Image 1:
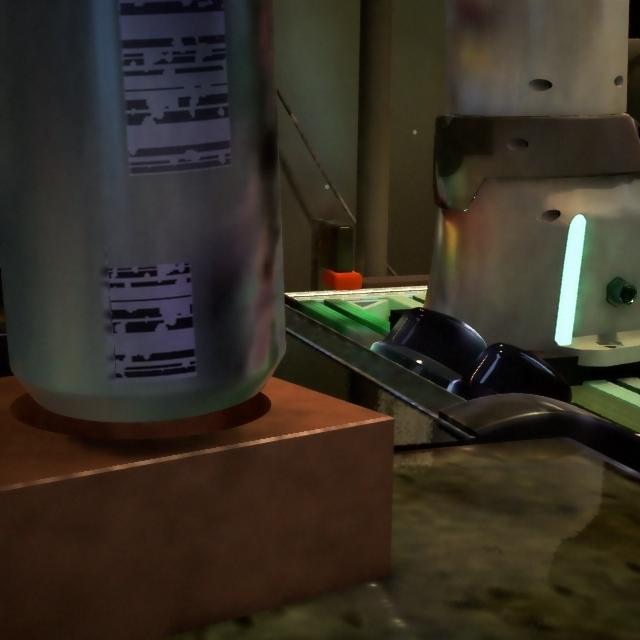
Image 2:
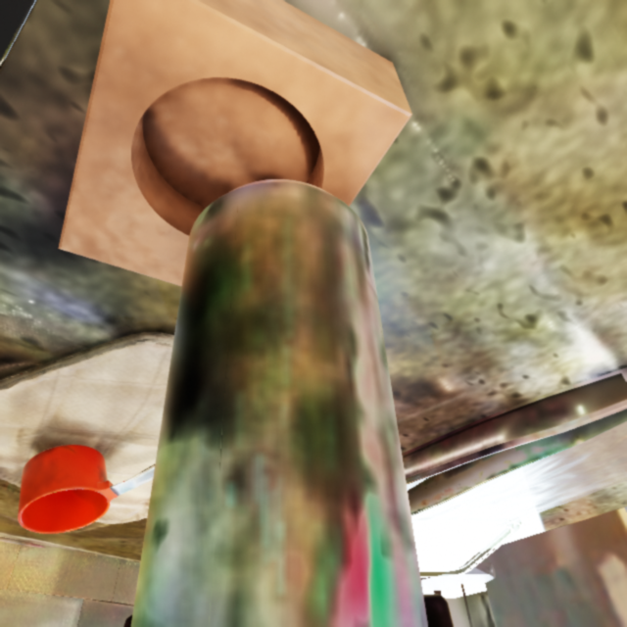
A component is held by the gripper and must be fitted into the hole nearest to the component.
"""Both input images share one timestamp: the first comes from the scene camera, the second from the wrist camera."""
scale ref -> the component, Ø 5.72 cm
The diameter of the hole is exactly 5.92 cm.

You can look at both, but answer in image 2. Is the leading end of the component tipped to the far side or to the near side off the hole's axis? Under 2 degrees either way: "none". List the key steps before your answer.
If it were straight, the component would be seen about 39° from end-on
It's seen about 44° from end-on
Its rear end leans 44 - 39 = 5° to the far side, so its leading end points to the near side
=> near side

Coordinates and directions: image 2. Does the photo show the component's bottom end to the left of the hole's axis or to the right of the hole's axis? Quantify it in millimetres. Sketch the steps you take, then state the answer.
Leading end at x=279, y=239, hole at x=229, y=173
Gap along the axis ≈ 10.1 mm
Pushed straight in, it lands at x=279, y=220
Its miss has a component of 51.8 px right
Scale that way ≈ 3.07 px/mm
Offset = 51.8 / 3.07 = 16.9 mm
=> 16.9 mm right

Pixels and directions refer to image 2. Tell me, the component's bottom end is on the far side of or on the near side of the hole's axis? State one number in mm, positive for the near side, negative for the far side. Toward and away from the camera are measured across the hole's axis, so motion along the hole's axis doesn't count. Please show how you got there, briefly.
Image 2: leading end at x=279, y=239, hole at x=229, y=173
Image 1: leading end at x=151, y=384, hole at x=142, y=403
Let g be the gap along the axis, d the offset away from image 2's camera, and s the offset to the right in image 2
s ≈ 16.9 mm
In image 2 it looks 18.2 mm out along the axis: 0.54 g + 0.84 d - 0.08 s = 18.2
In image 1 it looks 3.9 mm out along the axis: 0.97 g - 0.19 d - 0.16 s = 3.9
Solving: g = 10.1 mm, d = 16.8 mm
=> -16.8

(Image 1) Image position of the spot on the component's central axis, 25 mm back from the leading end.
x=144, y=269

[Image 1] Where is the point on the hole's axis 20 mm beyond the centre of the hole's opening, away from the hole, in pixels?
x=141, y=318

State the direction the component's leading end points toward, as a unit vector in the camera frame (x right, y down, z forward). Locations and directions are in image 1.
[0.03, 0.97, 0.26]

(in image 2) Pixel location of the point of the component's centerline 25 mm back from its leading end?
x=280, y=298

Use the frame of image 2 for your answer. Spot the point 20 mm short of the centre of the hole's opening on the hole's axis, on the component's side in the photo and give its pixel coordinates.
x=225, y=212

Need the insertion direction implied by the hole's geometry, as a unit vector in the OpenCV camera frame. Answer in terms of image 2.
[-0.05, -0.74, 0.67]

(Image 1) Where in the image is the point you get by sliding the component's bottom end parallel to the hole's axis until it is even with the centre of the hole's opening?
x=152, y=431
